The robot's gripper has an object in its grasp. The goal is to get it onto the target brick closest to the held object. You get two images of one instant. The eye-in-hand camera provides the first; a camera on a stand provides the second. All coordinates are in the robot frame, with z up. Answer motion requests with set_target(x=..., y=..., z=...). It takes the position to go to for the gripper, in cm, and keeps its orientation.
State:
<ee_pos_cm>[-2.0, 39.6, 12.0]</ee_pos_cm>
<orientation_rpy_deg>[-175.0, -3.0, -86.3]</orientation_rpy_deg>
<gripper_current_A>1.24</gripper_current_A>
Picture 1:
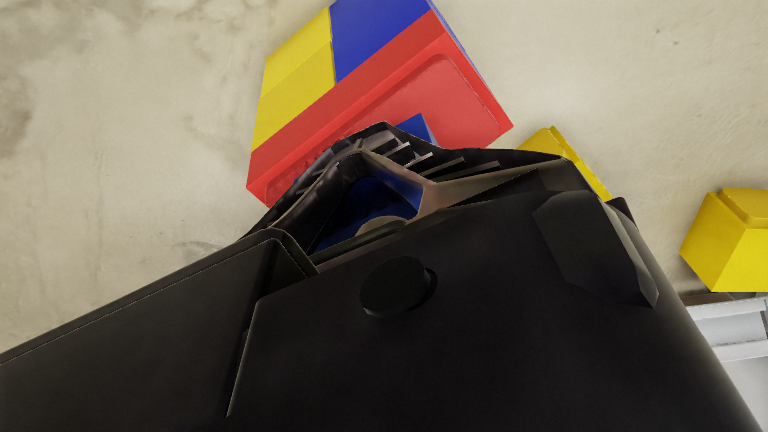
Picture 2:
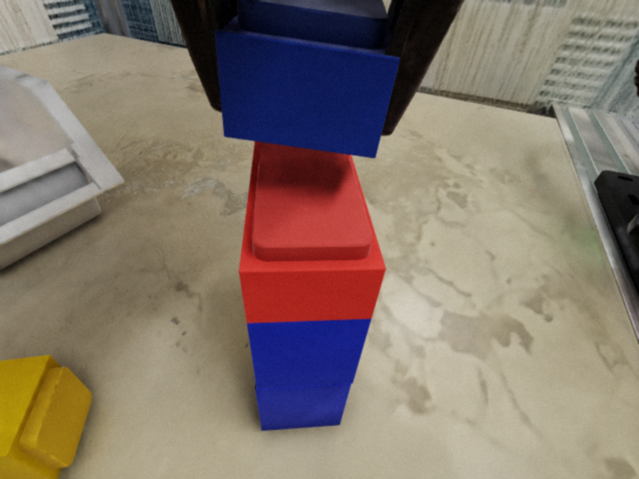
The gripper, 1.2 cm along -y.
set_target(x=-2.0, y=38.4, z=12.0)
